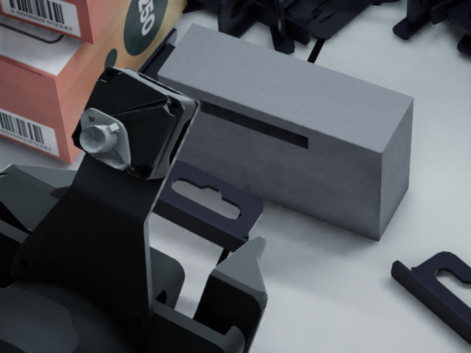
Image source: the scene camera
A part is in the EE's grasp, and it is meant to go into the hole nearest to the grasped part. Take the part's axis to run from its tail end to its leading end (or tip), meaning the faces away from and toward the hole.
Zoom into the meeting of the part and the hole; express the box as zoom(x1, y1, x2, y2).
zoom(120, 70, 340, 290)
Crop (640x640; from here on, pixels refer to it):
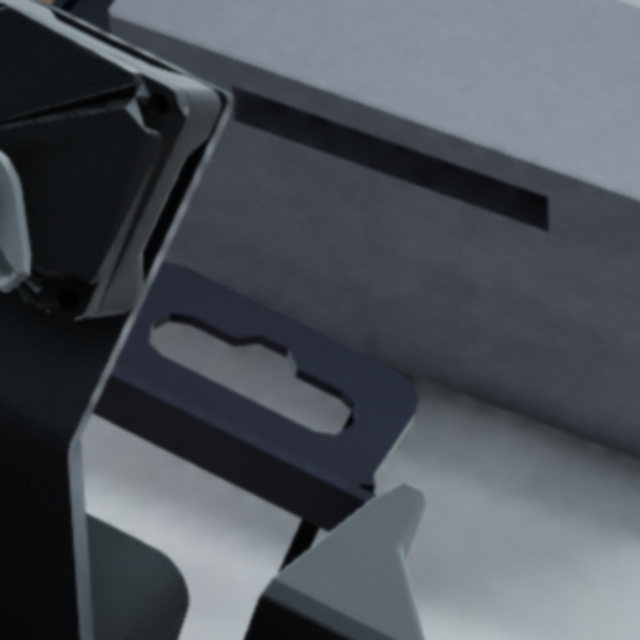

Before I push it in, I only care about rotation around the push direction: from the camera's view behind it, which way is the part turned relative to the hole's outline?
Clockwise

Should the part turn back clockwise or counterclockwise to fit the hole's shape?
counterclockwise

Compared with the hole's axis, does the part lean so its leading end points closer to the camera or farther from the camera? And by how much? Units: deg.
6° farther

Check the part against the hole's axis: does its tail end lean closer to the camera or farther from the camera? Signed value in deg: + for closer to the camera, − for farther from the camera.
+6

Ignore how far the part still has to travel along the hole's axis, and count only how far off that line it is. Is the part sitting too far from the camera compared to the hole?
Yes
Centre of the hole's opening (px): [388, 158]
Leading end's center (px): [290, 322]
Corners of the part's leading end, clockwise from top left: [163, 255], [420, 382], [418, 391], [161, 264]
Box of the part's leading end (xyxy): [161, 255, 420, 391]
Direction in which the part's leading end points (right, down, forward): [0.45, -0.63, 0.63]
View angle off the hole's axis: 55°
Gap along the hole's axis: 28 mm
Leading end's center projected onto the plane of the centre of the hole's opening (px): [387, 172]
